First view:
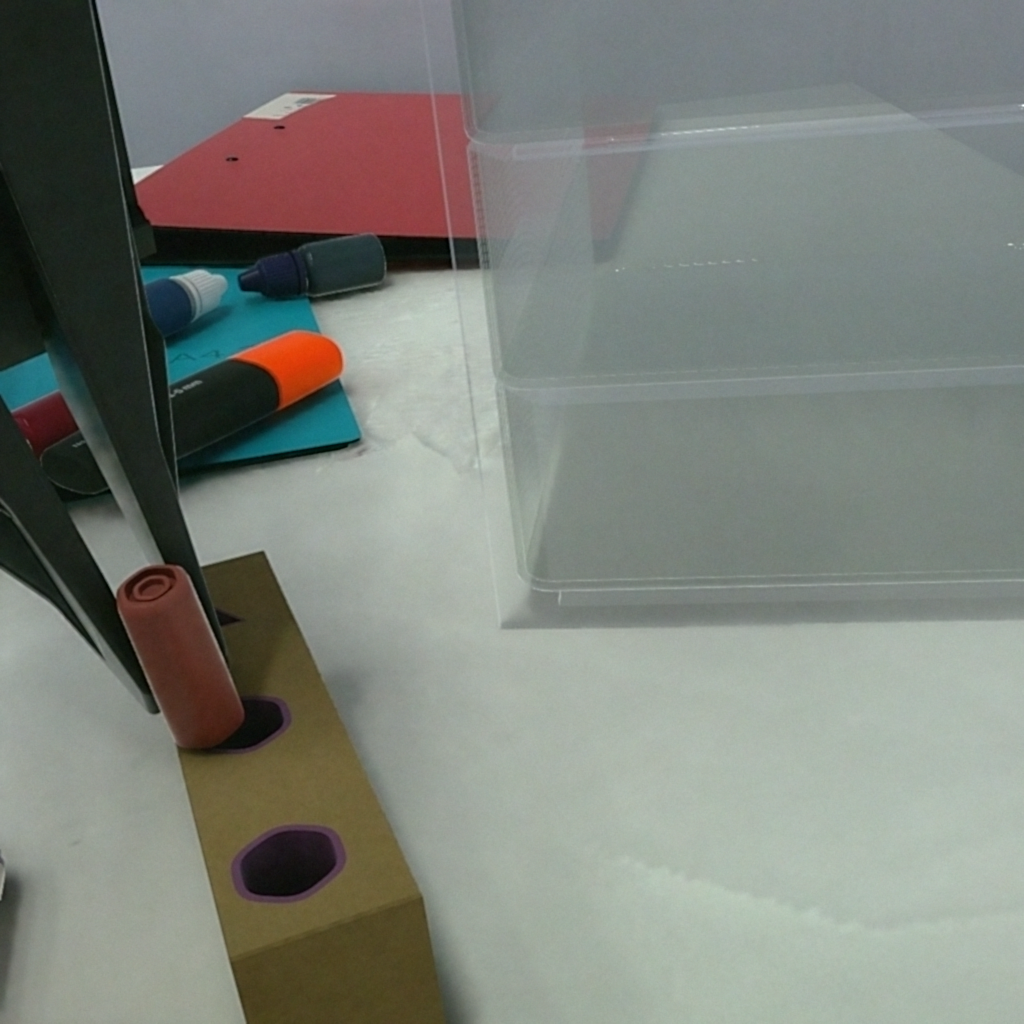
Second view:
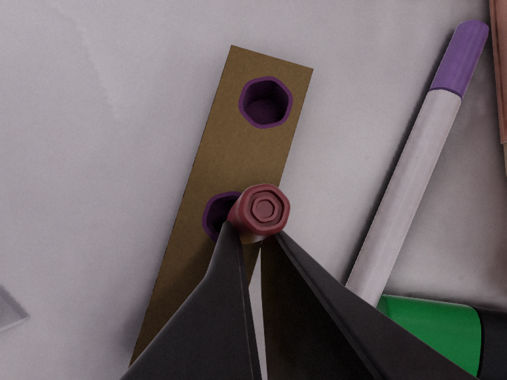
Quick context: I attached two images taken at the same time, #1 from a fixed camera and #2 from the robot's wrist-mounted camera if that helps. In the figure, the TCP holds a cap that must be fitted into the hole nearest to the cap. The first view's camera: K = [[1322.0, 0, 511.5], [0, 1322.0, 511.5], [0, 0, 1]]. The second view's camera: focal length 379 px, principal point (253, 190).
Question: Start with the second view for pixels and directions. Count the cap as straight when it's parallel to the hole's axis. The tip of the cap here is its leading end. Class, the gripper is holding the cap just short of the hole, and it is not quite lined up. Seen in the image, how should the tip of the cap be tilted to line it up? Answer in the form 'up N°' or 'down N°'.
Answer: up 5.9°

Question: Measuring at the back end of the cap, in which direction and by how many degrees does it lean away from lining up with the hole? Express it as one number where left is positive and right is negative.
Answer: -8.4°

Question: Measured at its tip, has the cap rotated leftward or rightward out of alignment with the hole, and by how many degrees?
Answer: Leftward, 8.4°

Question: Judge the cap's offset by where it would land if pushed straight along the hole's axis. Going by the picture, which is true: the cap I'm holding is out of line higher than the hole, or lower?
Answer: lower

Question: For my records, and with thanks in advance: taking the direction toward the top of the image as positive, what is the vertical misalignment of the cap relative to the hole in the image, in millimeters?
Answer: -1.3 mm

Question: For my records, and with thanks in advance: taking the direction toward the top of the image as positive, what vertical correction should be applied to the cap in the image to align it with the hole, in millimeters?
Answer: +1.3 mm

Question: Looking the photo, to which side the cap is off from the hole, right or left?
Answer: Right

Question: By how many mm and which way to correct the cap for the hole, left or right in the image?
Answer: 5.1 mm left

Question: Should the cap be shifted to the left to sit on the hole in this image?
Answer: Yes
